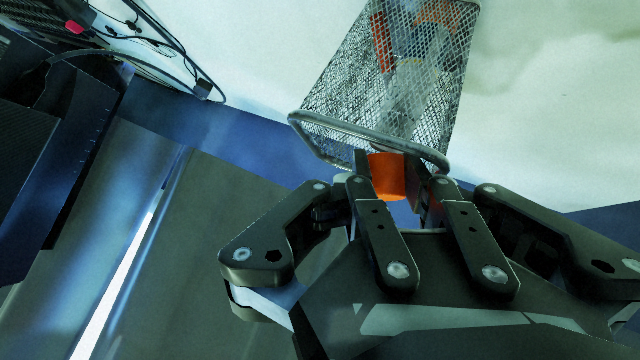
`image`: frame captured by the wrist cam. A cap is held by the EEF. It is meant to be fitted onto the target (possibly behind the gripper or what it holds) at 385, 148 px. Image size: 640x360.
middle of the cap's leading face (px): (382, 158)
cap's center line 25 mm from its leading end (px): (383, 198)
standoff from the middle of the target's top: 6.2 mm
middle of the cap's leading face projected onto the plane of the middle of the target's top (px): (385, 149)
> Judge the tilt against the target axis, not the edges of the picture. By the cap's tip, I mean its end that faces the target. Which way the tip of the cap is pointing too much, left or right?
It points too much to the left.
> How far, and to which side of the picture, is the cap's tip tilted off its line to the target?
22° to the left
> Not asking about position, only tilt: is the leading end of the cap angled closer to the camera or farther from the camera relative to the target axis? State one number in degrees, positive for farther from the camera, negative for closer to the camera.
2
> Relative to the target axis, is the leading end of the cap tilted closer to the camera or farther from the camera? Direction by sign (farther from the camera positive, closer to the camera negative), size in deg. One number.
2
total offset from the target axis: 2.1 mm
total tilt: 22°
